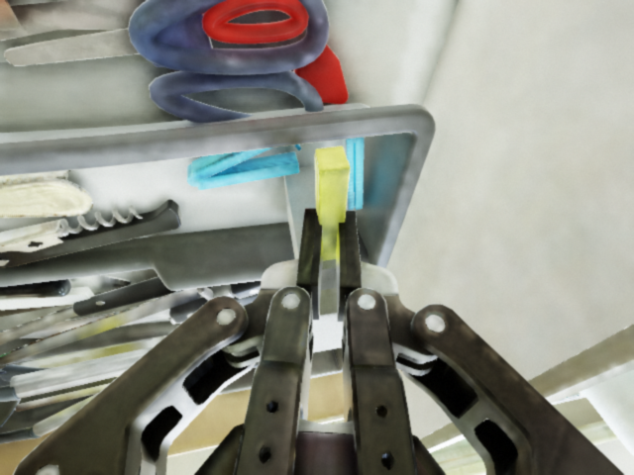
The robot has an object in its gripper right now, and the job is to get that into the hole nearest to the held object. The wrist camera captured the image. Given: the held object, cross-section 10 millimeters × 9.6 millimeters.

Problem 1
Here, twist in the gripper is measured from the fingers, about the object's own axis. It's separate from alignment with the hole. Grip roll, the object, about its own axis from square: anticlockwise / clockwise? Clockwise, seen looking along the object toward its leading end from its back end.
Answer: Anticlockwise
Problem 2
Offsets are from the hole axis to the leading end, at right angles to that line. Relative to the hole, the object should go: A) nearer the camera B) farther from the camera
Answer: A
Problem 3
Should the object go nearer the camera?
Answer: Yes
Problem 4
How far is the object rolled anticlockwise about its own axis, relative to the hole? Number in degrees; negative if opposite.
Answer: -1
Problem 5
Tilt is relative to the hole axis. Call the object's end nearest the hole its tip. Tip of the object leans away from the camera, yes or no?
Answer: Yes
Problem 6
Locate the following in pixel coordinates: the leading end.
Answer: (328, 251)
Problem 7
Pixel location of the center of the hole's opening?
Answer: (326, 278)
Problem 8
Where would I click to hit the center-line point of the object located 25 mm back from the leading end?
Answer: (329, 219)
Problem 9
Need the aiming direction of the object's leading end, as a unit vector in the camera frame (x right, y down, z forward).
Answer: [0.01, 0.54, 0.84]
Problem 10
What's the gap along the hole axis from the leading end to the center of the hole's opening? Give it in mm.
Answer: 11.8 mm
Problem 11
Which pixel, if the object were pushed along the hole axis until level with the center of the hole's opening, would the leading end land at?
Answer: (327, 266)
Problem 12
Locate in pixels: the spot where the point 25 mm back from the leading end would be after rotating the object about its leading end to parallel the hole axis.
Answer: (330, 214)
